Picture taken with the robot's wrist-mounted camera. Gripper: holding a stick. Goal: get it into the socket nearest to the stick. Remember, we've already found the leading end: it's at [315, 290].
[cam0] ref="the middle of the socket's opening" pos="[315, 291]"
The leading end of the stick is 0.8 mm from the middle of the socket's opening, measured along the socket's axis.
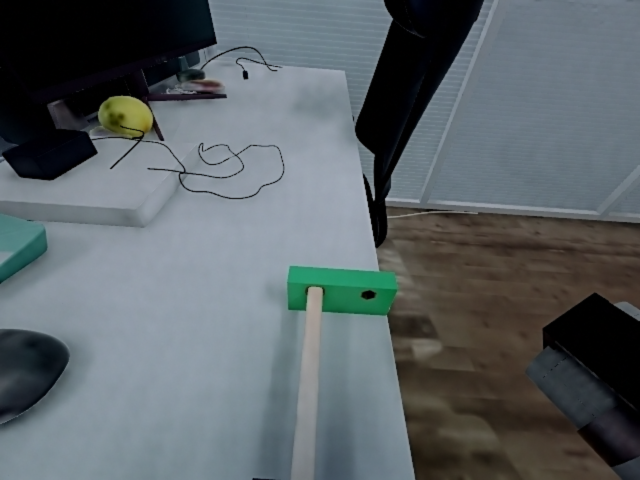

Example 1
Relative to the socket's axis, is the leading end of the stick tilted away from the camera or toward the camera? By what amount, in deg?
0.5° toward
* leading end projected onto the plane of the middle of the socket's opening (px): [315, 290]
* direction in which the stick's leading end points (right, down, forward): [0.04, -0.68, 0.73]
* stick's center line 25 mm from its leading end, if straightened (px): [314, 315]

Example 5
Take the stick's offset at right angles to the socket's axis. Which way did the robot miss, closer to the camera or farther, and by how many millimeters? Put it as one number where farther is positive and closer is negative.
-2.4 mm

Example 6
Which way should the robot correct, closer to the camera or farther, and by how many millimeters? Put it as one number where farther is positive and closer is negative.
+2.4 mm
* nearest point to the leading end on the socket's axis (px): [315, 292]
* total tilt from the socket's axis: 0.9°
